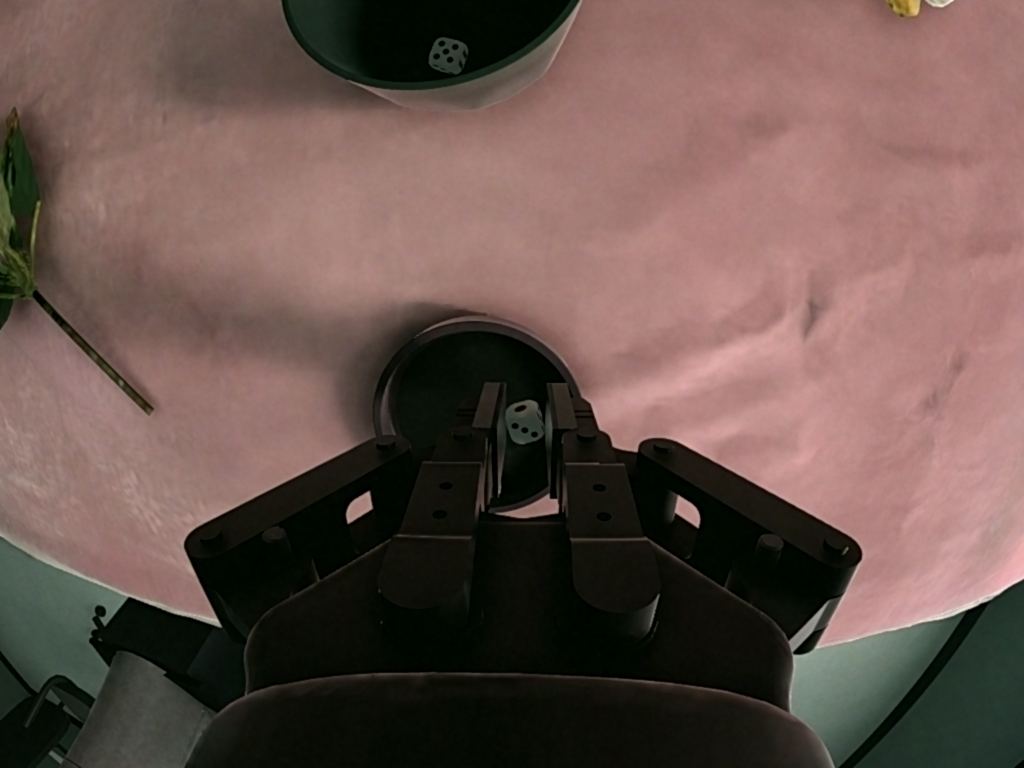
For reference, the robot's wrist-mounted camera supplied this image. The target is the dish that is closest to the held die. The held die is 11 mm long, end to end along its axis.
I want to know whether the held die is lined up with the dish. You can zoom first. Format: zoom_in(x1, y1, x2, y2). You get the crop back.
zoom_in(350, 130, 880, 660)
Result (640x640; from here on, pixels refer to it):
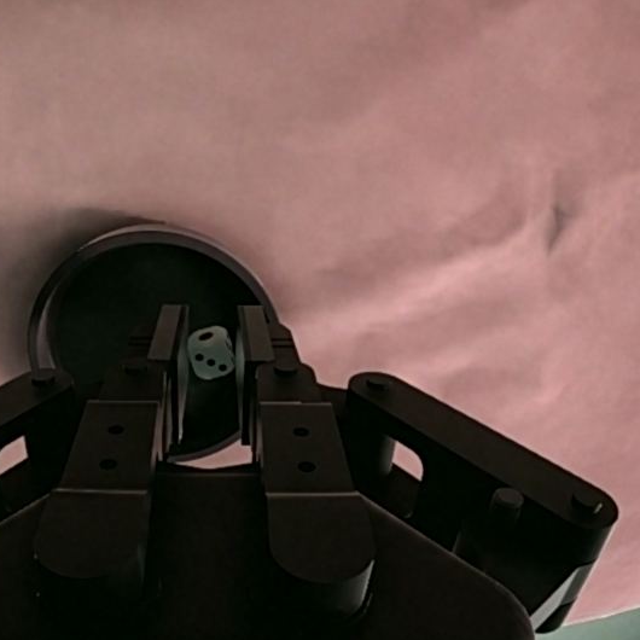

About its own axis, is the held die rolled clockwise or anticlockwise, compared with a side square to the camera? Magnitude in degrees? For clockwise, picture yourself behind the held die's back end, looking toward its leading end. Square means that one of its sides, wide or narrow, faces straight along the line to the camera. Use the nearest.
Anticlockwise, 20 degrees

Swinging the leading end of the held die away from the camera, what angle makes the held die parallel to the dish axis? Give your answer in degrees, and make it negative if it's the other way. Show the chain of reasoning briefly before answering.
Leading end at [212, 342]
10 mm back along its center line: [211, 361]
If it were straight, that would be at [211, 358]
The difference has a component of 2.7 px further from the camera
At about 3.3 px/mm, that's 2.7 / 3.3 = 0.8 mm
Its back end leans asin(0.8 / 10) = 5° that way, so its leading end points nearer to the camera
So: +5

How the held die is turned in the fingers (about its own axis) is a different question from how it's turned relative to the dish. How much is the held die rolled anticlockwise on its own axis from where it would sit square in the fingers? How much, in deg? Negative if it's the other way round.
+18

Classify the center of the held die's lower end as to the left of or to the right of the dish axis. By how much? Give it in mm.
Right, 16.8 mm

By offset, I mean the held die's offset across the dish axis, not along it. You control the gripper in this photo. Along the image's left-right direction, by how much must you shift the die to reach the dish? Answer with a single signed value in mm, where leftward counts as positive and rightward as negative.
+16.8 mm

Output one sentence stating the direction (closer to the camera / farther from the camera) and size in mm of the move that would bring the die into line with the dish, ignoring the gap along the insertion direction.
Move it 14.9 mm farther from the camera.

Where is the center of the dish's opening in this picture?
[153, 359]

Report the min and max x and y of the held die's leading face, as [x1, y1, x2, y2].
[188, 322, 235, 362]

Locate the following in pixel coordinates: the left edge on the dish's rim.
[37, 339]

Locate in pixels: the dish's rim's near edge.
[169, 243]

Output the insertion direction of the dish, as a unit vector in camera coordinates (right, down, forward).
[0.05, -0.37, 0.93]

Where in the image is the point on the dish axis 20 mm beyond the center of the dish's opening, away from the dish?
[145, 390]

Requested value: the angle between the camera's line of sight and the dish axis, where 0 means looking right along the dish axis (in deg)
28 degrees

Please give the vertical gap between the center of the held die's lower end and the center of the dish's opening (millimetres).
13.1 mm

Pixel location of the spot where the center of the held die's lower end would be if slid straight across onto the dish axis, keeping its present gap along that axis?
[148, 378]

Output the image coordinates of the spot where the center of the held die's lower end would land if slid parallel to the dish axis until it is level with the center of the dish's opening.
[213, 324]
